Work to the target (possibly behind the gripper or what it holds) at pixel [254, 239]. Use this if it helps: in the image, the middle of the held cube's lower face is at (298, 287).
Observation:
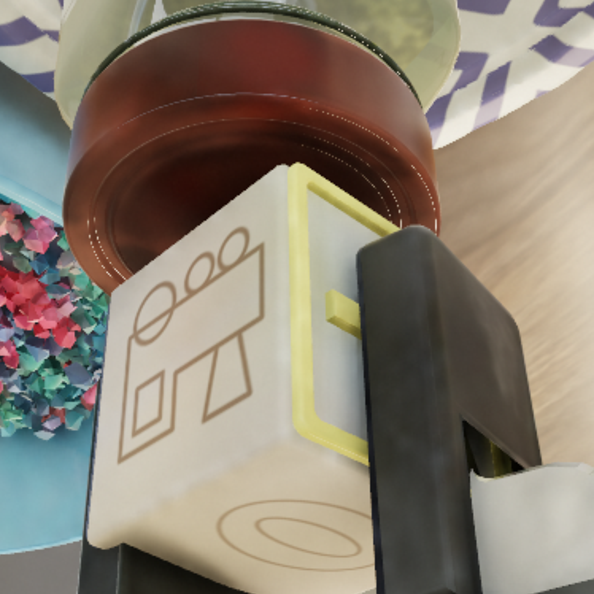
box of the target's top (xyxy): [60, 96, 442, 345]
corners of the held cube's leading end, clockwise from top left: (105, 291), (290, 150), (487, 283), (304, 387)
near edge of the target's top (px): (251, 94)
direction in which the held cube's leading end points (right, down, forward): [-0.05, -0.84, 0.55]
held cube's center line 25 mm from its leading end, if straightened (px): (300, 492)
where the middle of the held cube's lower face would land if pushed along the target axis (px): (297, 225)
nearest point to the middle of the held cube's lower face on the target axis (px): (253, 300)

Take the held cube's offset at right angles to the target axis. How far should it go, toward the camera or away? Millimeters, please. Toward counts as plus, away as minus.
-2 mm

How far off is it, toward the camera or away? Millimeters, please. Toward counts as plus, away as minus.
+2 mm

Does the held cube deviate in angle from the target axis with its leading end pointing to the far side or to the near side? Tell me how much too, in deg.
near side, 0.2 deg

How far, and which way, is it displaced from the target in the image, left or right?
5 mm right

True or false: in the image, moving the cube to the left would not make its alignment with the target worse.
True
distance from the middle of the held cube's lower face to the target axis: 6 mm
